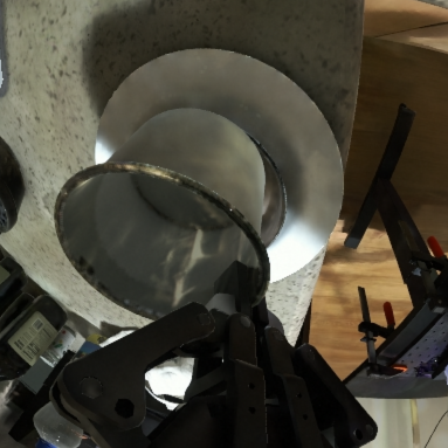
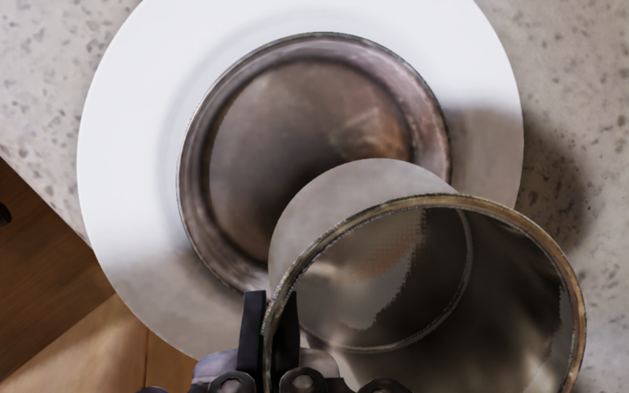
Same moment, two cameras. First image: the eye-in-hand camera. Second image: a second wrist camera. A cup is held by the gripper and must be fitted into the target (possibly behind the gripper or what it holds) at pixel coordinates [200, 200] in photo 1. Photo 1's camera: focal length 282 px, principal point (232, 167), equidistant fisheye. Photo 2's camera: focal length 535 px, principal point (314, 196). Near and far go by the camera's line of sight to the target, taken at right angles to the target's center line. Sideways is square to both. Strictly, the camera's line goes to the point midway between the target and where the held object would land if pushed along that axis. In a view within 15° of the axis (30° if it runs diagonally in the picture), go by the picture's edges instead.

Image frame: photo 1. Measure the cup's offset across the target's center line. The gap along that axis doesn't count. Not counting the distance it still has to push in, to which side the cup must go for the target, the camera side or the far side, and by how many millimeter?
To the far side, 31 mm.

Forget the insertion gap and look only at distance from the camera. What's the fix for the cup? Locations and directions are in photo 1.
Move it away from the camera.

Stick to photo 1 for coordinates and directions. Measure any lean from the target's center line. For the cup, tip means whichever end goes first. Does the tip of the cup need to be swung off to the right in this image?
Yes.

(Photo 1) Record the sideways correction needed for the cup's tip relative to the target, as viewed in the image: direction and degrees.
Right, 9°
